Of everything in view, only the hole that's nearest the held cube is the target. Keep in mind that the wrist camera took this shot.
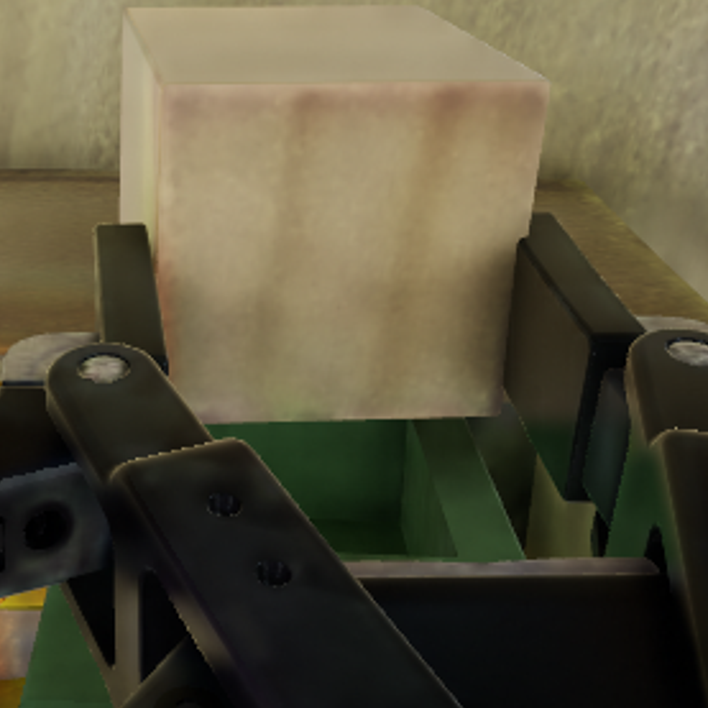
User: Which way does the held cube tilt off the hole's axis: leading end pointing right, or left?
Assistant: left
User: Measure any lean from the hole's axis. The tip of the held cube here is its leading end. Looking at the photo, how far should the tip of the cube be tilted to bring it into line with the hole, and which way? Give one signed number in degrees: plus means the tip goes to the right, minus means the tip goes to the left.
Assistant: 2°
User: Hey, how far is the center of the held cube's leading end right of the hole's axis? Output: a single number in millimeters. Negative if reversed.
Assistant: -0.1
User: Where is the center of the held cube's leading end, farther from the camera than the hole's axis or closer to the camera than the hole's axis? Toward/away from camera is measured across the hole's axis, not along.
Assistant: closer
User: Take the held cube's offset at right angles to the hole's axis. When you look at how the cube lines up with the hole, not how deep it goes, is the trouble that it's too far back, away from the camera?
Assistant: No
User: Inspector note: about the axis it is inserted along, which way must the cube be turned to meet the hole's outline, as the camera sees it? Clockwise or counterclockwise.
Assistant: clockwise
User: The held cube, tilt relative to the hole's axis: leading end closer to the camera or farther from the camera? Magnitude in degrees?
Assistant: farther, 3 degrees
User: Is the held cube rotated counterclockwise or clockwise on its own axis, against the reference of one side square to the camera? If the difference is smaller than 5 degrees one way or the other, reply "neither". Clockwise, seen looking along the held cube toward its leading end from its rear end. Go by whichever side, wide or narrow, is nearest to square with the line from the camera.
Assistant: counterclockwise
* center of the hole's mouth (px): x=282, y=469
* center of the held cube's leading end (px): x=287, y=341
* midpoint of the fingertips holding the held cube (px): x=317, y=272
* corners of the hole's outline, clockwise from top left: x=147, y=401, x=408, y=409, x=458, y=558, x=127, y=544
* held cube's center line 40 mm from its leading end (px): x=307, y=82
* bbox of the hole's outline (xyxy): [127, 401, 458, 558]
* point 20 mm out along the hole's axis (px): x=287, y=359
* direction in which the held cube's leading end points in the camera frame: [0.00, 0.92, 0.40]
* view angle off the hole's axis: 63 degrees
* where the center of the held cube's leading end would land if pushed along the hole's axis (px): x=280, y=502
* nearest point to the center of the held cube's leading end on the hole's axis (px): x=289, y=315
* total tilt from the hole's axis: 4 degrees
